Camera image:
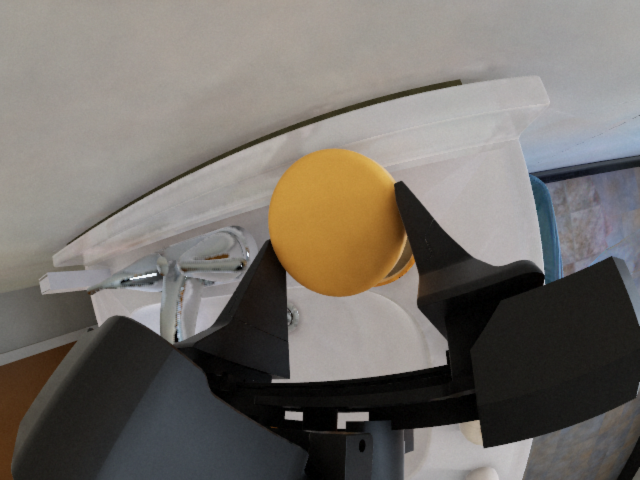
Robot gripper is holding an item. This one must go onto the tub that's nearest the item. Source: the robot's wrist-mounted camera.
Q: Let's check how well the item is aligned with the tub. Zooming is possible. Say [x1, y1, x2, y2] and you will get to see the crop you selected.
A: [260, 110, 490, 340]
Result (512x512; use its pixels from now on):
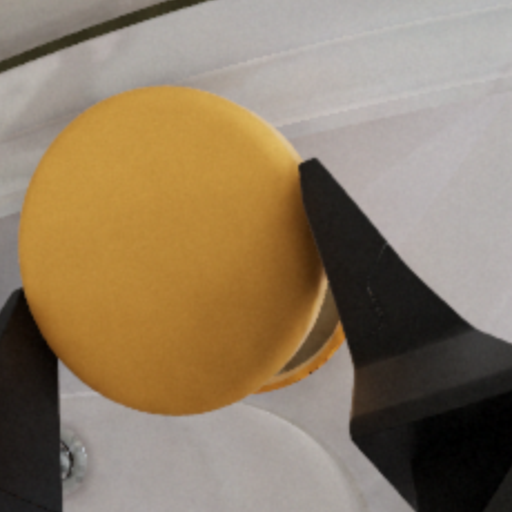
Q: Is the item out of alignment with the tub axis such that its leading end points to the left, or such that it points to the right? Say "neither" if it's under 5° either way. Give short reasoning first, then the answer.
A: Leading end at (172, 250)
10 mm back along its center line: (153, 254)
If it were straight, that would be at (160, 251)
The difference has a component of 7.0 px to the left
At about 4.46 px/mm, that's 7.0 / 4.46 = 1.6 mm
Its back end leans asin(1.6 / 10) = 9° that way, so its leading end points to the right
Answer: Right
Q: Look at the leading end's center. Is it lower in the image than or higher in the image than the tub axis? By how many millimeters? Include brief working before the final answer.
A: Leading end at (172, 250), tub at (237, 277)
Gap along the axis ≈ 33.6 mm
Pushed straight on, it lands at (203, 248)
Its miss has a component of 28.2 px toward the top of the picture
Scale that way ≈ 3.56 px/mm
Offset = 28.2 / 3.56 = 7.9 mm
Answer: Higher, 7.9 mm
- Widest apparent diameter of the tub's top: 240 px
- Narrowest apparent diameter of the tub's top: 231 px
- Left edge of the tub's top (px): (123, 275)
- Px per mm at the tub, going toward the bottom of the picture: 3.6
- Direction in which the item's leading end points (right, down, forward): [0.46, -0.14, 0.88]
